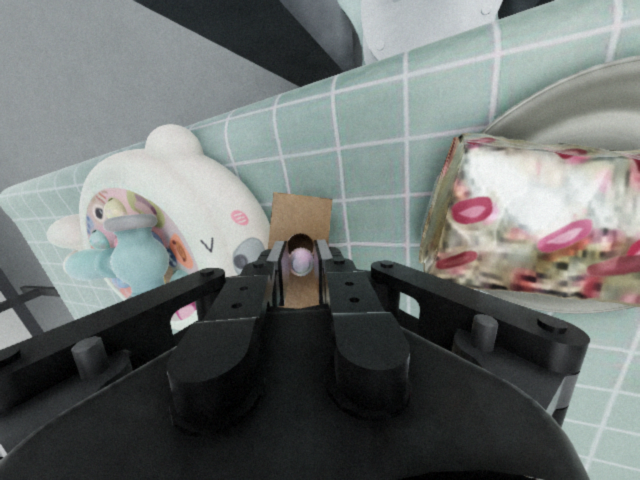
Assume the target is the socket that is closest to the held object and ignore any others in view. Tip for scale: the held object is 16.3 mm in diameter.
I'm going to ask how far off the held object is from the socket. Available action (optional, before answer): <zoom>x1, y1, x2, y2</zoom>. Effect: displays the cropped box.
<zoom>240, 210, 340, 310</zoom>
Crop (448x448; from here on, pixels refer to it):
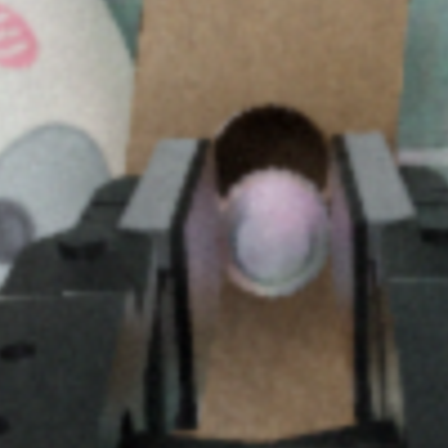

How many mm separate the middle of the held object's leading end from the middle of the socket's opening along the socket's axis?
Hard to tell when looking along the axis: probably 0 to 6 mm. A side view would settle it.

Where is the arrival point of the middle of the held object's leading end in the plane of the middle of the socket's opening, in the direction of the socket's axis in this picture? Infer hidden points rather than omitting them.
[273, 223]

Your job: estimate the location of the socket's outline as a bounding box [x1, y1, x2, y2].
[204, 104, 335, 234]

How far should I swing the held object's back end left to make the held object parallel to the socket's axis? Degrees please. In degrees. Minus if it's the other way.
0

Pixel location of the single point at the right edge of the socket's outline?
[335, 169]

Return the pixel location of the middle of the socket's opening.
[270, 169]

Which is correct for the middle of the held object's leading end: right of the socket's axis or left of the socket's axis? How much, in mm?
Right, 0.5 mm

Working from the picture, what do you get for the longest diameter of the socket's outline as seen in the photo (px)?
131 px

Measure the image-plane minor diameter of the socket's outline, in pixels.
129 px

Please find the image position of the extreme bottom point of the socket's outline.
[270, 234]

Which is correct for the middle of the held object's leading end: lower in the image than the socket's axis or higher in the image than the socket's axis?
Lower

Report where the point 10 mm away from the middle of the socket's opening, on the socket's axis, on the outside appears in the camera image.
[270, 173]

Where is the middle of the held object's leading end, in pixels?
[273, 223]

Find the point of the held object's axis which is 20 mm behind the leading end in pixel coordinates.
[273, 239]

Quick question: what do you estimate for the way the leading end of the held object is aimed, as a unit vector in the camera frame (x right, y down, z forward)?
[-0.08, -0.01, 1.00]
